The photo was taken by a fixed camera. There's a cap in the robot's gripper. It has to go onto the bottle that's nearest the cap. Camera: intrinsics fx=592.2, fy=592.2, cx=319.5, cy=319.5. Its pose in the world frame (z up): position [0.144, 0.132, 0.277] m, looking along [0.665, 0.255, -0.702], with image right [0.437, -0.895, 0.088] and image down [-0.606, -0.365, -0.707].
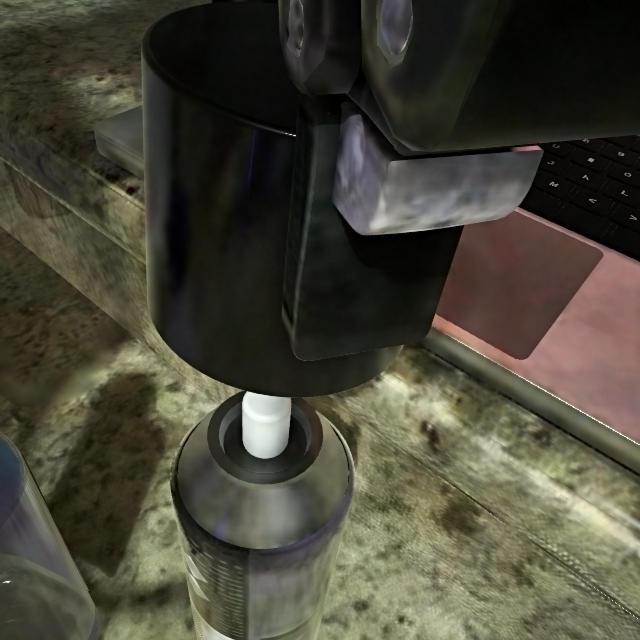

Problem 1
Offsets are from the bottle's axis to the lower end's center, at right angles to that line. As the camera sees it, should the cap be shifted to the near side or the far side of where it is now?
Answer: the far side
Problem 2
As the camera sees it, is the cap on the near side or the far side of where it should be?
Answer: the near side
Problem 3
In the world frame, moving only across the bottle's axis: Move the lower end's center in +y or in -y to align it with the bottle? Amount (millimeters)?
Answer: +y, 2.8 mm
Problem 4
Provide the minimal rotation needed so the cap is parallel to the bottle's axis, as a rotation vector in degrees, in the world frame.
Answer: [-3, -4, 0]
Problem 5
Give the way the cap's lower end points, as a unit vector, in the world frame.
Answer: [-0.07, 0.06, -1.00]
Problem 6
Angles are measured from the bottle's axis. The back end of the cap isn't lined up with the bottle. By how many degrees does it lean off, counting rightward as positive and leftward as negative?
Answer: +5°
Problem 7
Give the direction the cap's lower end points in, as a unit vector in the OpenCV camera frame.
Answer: [-0.17, 0.73, 0.67]
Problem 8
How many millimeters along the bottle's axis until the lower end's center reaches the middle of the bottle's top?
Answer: 35.7 mm
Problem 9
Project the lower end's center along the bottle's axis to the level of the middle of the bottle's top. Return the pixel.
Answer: (275, 405)
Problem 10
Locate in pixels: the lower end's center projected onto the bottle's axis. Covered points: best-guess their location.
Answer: (271, 290)
